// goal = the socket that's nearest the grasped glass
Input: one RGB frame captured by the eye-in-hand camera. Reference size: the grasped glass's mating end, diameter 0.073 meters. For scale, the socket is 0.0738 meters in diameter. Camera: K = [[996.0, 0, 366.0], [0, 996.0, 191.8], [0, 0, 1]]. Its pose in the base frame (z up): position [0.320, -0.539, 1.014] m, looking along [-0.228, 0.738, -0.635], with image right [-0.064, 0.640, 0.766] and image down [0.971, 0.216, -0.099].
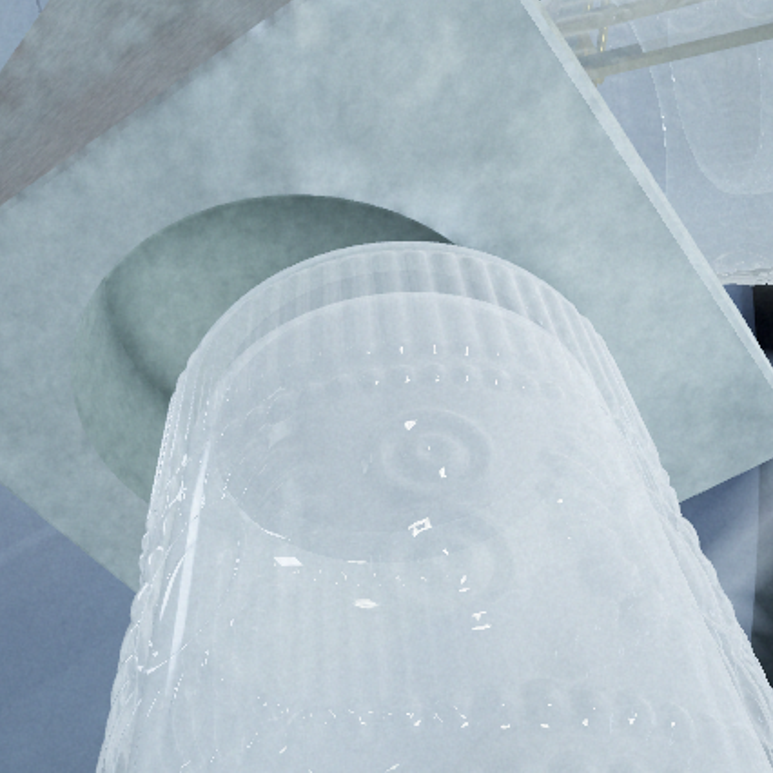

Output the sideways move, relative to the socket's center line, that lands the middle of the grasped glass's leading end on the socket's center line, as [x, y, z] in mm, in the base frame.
[-0.7, -11.3, -10.3]
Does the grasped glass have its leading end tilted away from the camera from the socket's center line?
No
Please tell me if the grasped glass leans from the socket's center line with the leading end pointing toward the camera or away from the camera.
Toward
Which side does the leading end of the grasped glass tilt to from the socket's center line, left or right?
Left
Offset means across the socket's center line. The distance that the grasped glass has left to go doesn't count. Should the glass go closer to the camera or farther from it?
Closer
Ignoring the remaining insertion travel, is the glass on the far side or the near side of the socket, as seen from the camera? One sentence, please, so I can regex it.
It is on the far side.
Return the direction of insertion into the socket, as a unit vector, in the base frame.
[-0.67, 0.52, -0.52]
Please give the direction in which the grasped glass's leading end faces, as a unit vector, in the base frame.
[-0.69, 0.48, -0.54]
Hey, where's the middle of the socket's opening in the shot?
(300, 391)
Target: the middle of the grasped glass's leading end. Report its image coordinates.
(393, 409)
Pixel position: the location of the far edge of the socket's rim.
(307, 549)
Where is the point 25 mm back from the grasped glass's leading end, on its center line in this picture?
(408, 533)
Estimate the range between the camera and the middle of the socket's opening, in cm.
16.6 cm
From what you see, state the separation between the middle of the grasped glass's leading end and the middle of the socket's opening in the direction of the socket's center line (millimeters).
2 mm
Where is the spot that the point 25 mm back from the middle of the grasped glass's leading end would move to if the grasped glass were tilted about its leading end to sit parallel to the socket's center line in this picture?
(402, 529)
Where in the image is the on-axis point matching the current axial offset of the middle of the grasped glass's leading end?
(300, 398)
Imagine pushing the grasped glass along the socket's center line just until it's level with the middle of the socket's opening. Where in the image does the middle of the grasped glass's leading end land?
(393, 402)
